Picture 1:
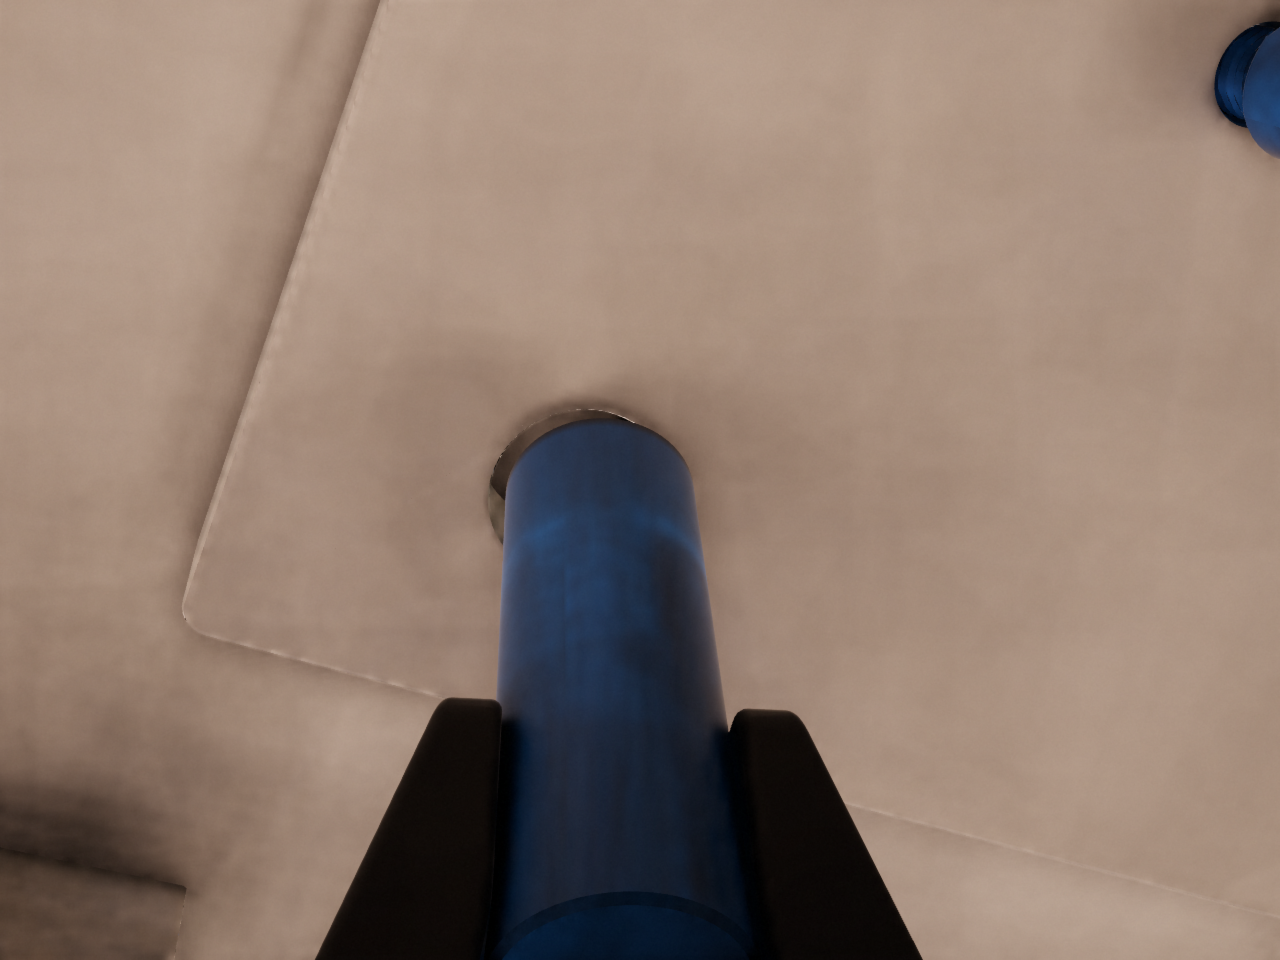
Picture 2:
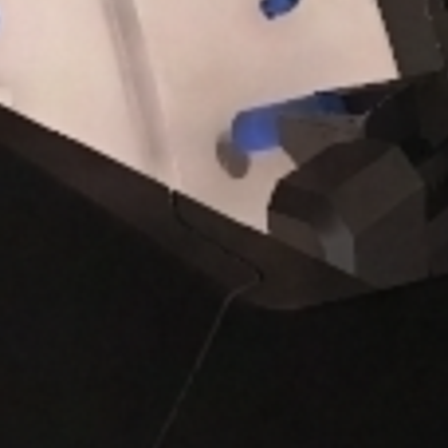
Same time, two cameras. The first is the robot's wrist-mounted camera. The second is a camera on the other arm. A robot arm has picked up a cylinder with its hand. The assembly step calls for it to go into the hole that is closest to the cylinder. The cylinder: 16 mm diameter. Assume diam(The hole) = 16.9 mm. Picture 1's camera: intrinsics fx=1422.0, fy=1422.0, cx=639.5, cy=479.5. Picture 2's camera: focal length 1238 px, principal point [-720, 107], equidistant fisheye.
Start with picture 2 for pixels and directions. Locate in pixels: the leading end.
[245, 132]
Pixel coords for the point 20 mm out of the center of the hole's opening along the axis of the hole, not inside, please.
[266, 137]
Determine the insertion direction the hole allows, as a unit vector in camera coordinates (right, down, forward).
[0.02, 0.35, 0.94]
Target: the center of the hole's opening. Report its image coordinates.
[233, 155]
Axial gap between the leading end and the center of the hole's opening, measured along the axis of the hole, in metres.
0.0116 m
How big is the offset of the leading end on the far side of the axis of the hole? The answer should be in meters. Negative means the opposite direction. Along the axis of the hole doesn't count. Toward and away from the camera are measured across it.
-0.0005
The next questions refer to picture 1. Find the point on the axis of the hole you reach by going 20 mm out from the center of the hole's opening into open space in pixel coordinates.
[614, 596]
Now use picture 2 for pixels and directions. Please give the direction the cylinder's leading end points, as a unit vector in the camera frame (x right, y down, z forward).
[0.05, 0.13, 0.99]
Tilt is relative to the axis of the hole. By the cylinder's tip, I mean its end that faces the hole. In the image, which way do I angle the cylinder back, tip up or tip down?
Tip down
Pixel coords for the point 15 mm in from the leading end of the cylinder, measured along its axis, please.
[271, 127]
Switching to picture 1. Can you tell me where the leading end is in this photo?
[600, 494]
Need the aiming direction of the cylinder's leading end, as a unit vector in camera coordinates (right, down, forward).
[-0.05, -0.57, 0.82]
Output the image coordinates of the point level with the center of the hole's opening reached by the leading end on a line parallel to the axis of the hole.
[581, 444]
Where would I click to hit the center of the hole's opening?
[581, 497]
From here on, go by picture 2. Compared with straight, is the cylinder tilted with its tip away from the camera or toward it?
It's tilted with its tip away from the camera.
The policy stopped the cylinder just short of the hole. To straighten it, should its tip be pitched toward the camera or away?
Its tip should be pitched toward the camera.
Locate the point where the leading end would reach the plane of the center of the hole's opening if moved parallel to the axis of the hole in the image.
[227, 142]
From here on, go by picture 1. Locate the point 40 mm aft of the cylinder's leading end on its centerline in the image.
[617, 866]
